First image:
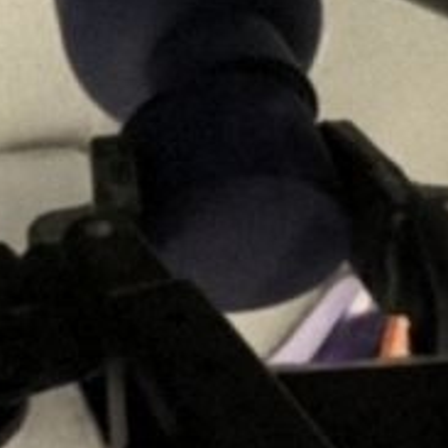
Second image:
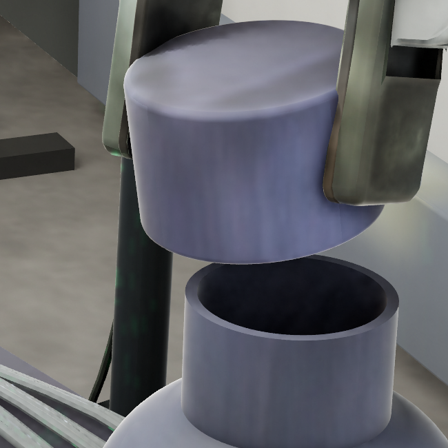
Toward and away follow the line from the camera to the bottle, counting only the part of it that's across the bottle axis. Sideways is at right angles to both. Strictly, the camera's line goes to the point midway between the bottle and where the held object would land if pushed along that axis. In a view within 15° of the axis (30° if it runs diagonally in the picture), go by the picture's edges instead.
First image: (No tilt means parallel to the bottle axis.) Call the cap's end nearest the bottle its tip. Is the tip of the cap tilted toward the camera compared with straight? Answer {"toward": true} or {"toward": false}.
{"toward": true}

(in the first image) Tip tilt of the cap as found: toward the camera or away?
As found, the tip is tilted 5° toward the camera.

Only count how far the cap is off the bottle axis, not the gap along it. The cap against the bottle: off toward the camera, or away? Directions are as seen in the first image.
toward the camera

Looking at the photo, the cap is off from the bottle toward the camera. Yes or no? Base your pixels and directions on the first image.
Yes

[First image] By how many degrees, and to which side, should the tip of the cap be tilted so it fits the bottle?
7° to the left

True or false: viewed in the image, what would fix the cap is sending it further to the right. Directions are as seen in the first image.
True

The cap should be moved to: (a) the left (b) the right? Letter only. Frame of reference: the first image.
b

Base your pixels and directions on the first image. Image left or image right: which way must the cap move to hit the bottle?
Image right
